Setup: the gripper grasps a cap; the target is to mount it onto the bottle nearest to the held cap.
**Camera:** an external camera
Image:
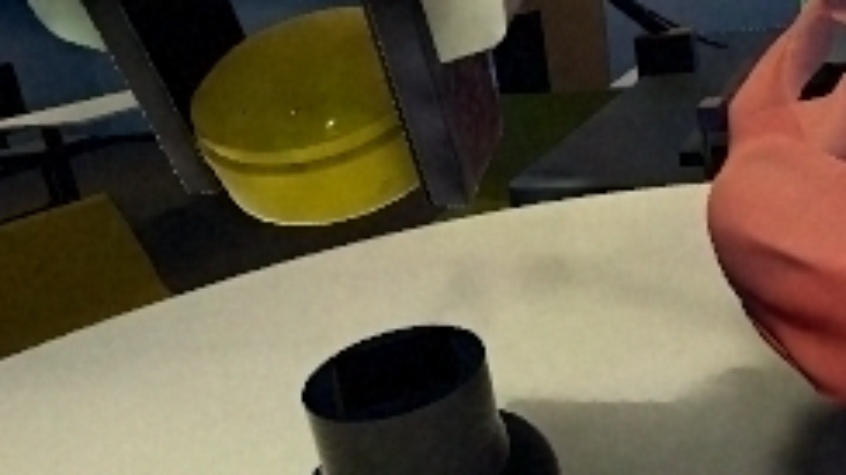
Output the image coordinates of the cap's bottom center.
(344, 140)
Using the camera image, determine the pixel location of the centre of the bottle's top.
(395, 367)
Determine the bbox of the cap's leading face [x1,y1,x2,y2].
[226, 71, 460, 225]
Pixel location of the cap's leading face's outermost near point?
(370, 212)
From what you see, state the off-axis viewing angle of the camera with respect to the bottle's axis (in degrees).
62.9°
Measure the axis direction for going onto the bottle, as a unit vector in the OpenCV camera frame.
[0.13, 0.95, 0.29]
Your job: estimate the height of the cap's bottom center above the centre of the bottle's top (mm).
39.2 mm
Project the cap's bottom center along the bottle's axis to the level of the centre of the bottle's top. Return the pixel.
(392, 343)
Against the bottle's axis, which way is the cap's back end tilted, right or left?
left
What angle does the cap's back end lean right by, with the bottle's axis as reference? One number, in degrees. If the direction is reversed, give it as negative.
-7.8
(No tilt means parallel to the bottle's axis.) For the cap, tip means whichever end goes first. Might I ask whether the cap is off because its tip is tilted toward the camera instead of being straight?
No
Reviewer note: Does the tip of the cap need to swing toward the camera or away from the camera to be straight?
The tip needs to swing 24.4° toward the camera.
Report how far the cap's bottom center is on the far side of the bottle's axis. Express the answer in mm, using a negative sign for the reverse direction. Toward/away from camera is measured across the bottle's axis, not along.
9.6
